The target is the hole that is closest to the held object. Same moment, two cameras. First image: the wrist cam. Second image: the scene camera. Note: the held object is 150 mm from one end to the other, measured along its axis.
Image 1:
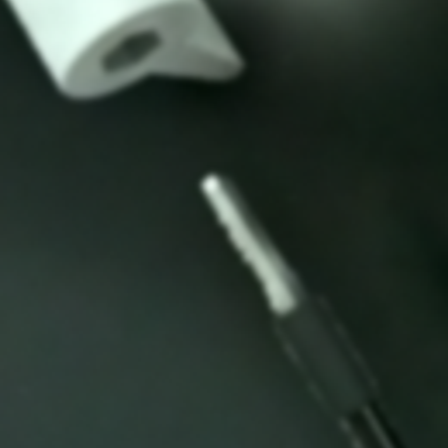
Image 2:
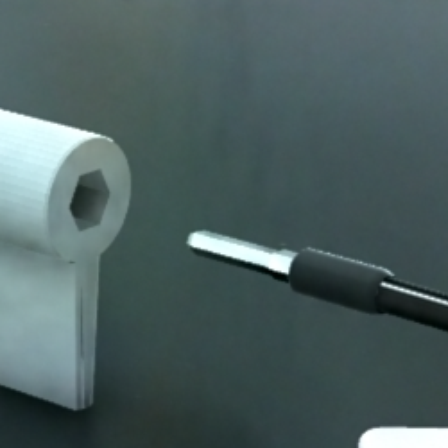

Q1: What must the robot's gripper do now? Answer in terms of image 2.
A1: It's lined up and straight, so push it straight in.

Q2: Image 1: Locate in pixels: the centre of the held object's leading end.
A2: (212, 179)

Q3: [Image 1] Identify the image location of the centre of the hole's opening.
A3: (132, 50)

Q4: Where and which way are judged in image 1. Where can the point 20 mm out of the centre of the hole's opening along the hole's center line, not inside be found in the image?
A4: (205, 169)

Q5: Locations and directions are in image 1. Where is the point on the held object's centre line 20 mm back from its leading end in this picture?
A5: (291, 307)

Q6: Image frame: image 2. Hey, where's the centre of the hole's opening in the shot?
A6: (89, 200)

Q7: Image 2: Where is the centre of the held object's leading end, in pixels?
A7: (192, 240)

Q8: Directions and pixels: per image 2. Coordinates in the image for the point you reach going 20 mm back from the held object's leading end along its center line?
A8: (297, 270)

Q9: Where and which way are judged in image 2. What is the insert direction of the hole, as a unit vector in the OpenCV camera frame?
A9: [-0.77, -0.21, 0.60]

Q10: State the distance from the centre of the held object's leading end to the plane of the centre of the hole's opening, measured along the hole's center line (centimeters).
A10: 2.13

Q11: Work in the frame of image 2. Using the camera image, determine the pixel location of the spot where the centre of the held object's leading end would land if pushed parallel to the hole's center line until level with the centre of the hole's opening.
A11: (87, 211)

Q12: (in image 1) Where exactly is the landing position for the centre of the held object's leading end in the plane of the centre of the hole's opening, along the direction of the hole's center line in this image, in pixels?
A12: (135, 54)

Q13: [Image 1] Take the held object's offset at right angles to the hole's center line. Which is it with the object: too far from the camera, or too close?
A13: Too far from the camera, 1.8 mm.

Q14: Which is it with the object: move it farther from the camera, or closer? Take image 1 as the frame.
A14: Move it closer to the camera, 1.8 mm.

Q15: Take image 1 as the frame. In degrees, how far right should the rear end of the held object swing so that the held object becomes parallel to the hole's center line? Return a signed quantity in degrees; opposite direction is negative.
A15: 0
